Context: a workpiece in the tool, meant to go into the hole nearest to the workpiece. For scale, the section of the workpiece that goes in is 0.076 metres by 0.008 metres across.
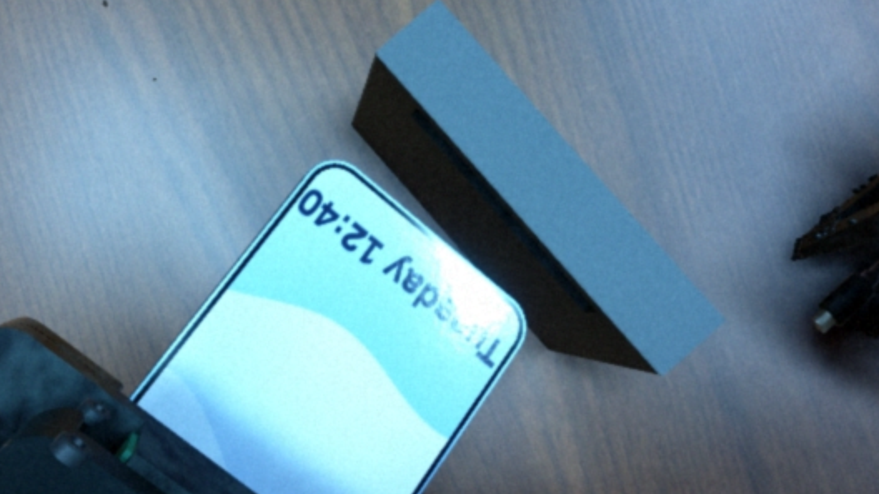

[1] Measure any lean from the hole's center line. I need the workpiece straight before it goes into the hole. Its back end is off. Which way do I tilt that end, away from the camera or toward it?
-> Away from the camera.
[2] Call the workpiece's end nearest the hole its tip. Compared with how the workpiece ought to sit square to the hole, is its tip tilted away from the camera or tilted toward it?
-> Away from the camera
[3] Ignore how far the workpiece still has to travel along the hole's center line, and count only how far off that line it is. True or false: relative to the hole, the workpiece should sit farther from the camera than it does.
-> True
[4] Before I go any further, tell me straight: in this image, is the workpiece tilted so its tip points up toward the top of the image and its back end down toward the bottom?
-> Yes
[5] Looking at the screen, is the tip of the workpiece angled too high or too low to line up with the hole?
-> Too high
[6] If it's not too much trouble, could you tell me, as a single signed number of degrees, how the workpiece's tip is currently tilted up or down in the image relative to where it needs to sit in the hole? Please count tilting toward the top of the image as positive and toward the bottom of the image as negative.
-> +12°
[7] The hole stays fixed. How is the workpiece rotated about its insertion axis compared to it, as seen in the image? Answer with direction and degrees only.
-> clockwise 8 degrees
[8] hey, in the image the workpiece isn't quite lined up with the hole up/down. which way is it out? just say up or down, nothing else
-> up
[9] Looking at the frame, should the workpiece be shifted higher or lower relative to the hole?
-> Lower
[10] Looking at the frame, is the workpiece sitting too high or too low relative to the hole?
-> Too high
